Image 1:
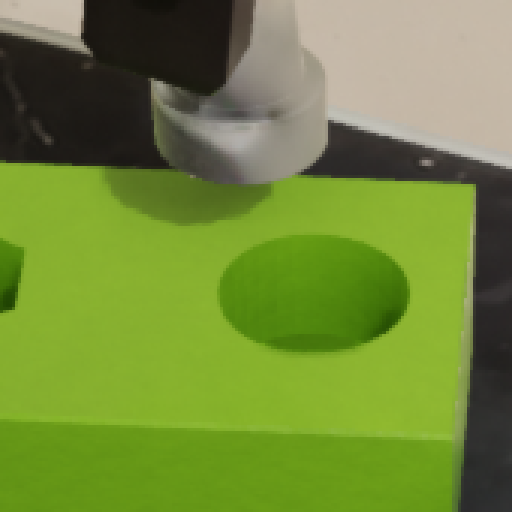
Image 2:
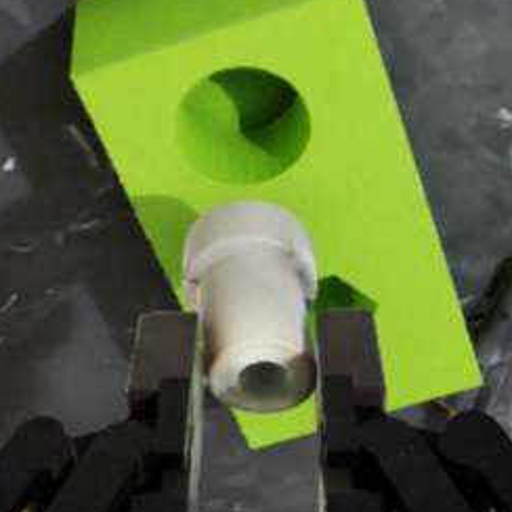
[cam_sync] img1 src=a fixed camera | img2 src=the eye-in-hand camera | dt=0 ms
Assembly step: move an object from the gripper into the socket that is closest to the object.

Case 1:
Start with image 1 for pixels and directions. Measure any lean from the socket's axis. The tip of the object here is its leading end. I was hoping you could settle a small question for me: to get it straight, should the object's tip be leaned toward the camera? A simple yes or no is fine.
No

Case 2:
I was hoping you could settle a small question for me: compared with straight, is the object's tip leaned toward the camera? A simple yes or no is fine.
Yes

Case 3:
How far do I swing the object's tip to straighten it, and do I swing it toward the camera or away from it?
4.4°, away from the camera

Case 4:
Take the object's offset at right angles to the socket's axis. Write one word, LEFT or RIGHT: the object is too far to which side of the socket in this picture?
LEFT

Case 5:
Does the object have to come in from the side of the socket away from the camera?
Yes
